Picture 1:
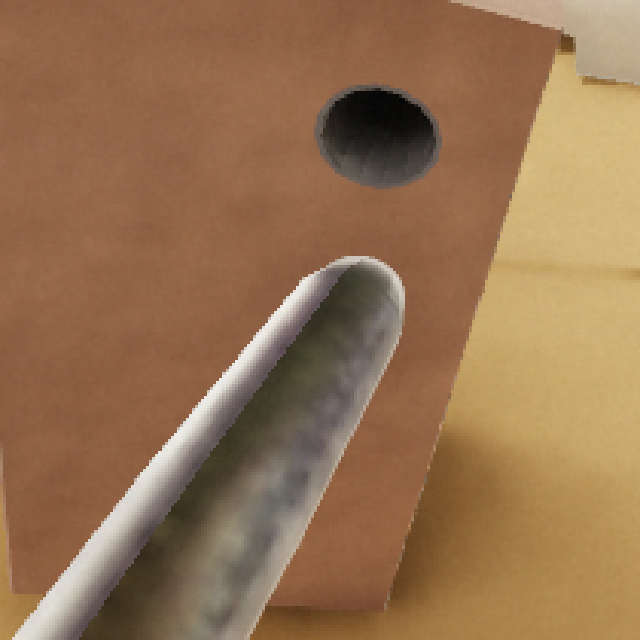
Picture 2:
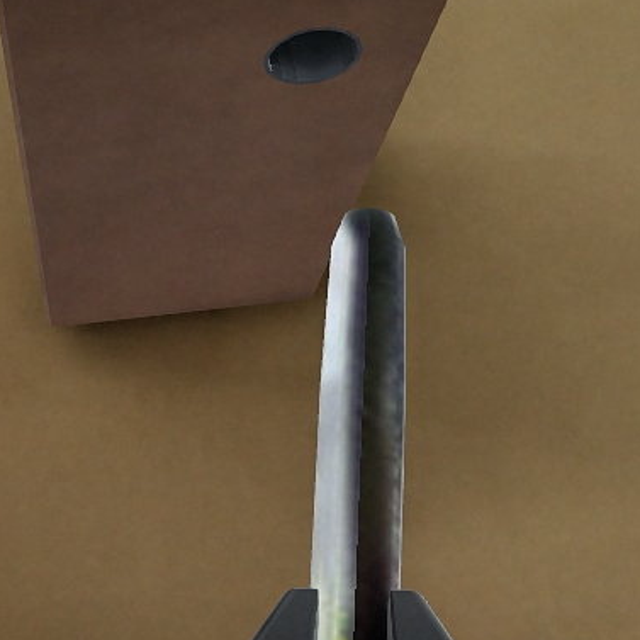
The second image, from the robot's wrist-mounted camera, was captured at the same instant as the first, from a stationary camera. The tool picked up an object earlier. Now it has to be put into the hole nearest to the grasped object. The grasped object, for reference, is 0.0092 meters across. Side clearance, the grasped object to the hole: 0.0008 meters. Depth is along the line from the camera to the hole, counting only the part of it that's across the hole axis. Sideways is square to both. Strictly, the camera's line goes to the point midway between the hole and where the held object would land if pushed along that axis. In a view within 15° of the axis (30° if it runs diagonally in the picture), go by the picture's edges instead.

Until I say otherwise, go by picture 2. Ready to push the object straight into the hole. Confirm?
No. Tilt the object's back end 13° right, pivoting on its leading end. Move the object 2.6 mm left. Then slide it straight in.
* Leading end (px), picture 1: [369, 282]
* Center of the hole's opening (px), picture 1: [379, 138]
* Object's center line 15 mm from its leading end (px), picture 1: [268, 438]
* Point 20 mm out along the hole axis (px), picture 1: [336, 270]
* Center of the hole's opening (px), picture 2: [313, 56]
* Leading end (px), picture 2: [369, 214]
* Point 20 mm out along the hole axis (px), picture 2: [344, 208]
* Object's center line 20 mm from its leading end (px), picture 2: [363, 383]
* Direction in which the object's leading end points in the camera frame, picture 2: [0.03, -0.96, 0.29]
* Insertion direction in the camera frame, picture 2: [-0.20, -0.94, 0.27]
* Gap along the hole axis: 21.2 mm
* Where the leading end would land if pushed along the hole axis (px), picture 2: [335, 53]
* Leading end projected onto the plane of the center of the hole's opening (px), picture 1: [407, 141]
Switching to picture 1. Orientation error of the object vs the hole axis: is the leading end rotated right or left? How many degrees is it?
13° right
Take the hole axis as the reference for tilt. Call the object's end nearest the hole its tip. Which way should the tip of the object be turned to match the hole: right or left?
Left
